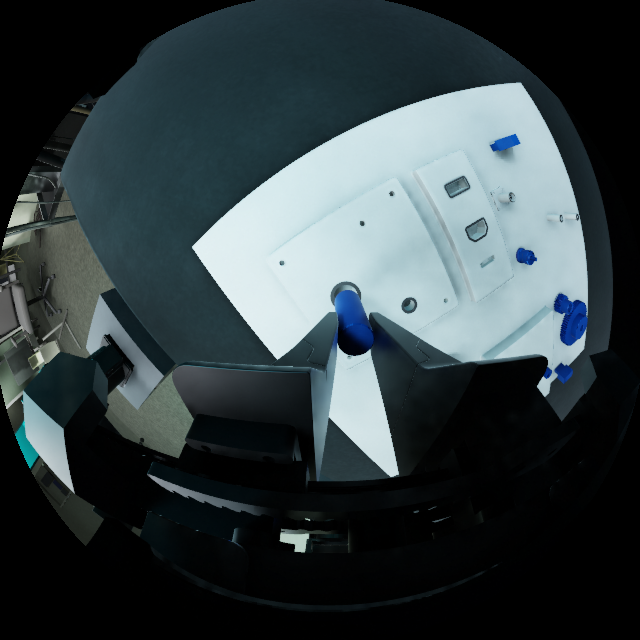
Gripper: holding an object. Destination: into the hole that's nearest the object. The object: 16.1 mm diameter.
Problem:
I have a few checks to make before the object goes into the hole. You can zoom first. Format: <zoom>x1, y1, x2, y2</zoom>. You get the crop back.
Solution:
<zoom>270, 260, 370, 360</zoom>
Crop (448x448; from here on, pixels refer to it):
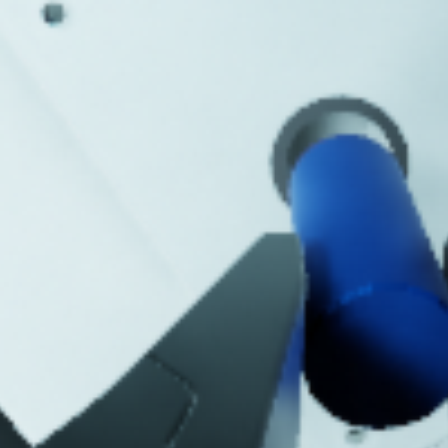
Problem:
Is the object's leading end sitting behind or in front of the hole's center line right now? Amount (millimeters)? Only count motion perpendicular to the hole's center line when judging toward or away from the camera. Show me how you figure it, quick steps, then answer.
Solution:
Leading end at (346, 188), hole at (339, 163)
Gap along the axis ≈ 21.0 mm
Pushed straight in, it lands at (337, 147)
Its miss has a component of 16.1 px toward the viewer
Scale that way ≈ 6.0 px/mm
Offset = 16.1 / 6.0 = 2.7 mm
Answer: 2.7 mm in front
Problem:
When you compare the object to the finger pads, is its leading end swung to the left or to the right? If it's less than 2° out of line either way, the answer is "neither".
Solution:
neither
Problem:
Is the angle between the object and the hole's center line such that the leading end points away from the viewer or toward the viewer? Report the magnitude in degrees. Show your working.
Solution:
If it were straight, the object would be seen about 18° from end-on
It's seen about 20° from end-on
Its back end leans 20 - 18 = 2° away from the viewer, so its leading end points toward the viewer
Answer: 2° toward
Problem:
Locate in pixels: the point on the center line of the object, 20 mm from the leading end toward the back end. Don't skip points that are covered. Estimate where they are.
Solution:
(359, 243)
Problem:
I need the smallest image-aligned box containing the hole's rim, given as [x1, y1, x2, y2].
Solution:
[286, 112, 392, 214]
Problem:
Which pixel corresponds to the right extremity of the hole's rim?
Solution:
(392, 152)
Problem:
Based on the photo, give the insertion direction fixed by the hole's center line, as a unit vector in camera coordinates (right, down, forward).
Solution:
[0.05, -0.38, 0.92]
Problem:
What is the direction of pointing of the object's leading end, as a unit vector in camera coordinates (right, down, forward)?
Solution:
[0.04, -0.41, 0.91]
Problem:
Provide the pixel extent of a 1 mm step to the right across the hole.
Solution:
6.2
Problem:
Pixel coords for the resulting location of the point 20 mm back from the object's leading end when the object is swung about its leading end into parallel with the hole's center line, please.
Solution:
(358, 239)
